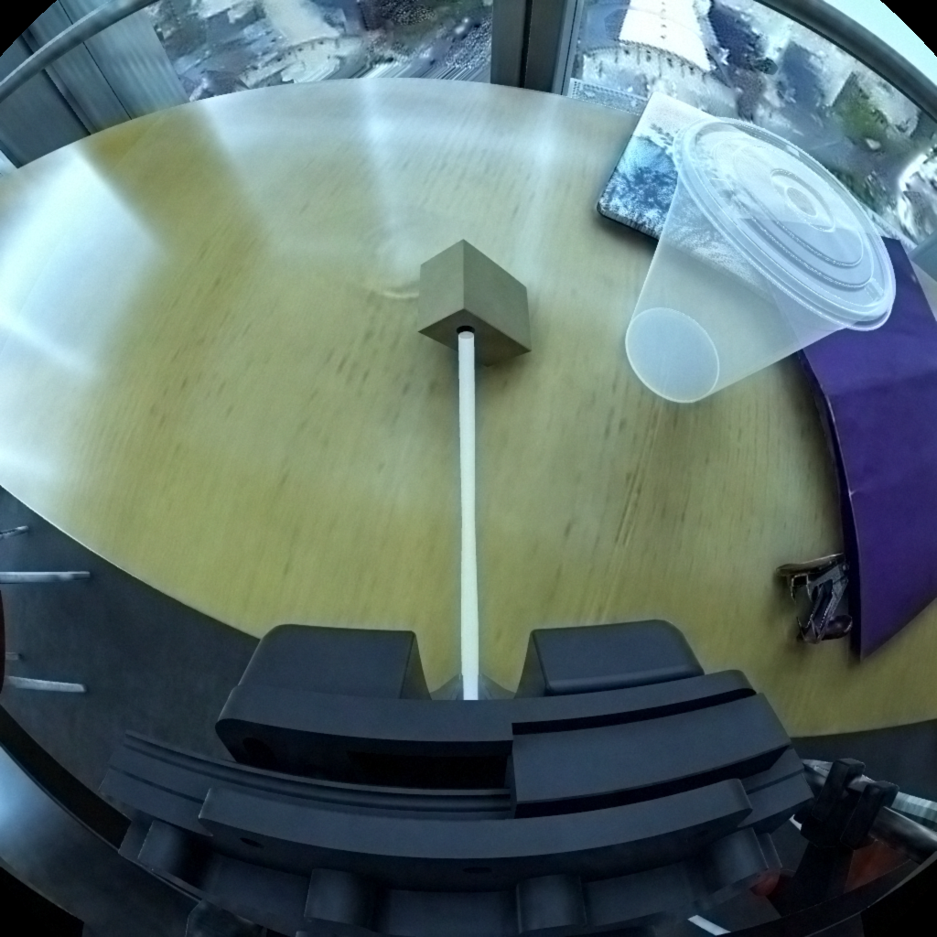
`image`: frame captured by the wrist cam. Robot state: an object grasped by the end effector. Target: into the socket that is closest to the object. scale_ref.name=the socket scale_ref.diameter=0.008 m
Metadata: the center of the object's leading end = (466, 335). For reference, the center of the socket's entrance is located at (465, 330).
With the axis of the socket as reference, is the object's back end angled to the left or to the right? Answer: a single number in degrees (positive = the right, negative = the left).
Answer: 0
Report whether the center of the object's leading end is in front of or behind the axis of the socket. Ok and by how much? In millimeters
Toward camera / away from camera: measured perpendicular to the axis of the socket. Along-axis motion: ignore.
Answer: behind, 3.2 mm
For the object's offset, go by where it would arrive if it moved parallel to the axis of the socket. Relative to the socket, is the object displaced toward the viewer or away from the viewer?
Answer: Away from the viewer
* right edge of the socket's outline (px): (475, 330)
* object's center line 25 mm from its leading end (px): (466, 387)
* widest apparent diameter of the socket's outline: 19 px
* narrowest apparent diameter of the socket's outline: 10 px
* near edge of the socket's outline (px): (465, 325)
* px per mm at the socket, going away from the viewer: 1.2
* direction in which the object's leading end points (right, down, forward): [-0.01, -0.98, 0.22]
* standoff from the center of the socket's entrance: 0.5 mm
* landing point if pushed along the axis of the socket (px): (466, 334)
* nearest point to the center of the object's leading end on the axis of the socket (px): (465, 331)
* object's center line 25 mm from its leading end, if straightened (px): (466, 387)
